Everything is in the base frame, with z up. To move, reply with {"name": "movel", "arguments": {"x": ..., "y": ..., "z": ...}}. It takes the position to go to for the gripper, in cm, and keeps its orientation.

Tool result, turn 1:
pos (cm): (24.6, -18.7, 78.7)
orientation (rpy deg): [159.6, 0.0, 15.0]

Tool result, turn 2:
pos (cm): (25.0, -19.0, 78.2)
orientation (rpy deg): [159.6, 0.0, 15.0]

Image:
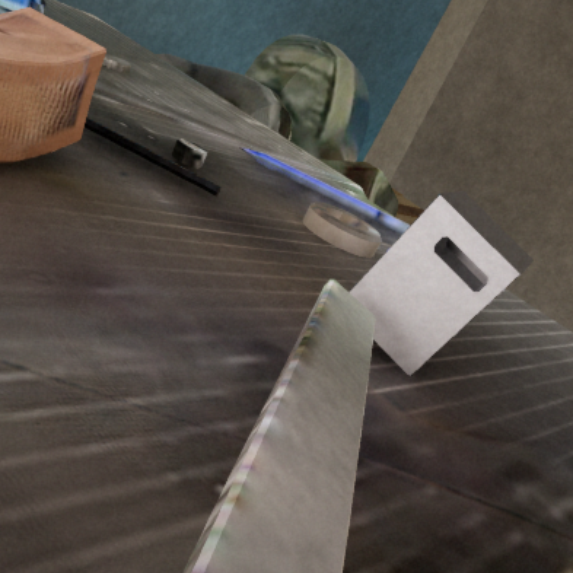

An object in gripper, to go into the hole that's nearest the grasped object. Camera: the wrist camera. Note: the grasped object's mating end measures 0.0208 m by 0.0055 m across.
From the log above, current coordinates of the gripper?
(25.0, -19.0, 78.2)
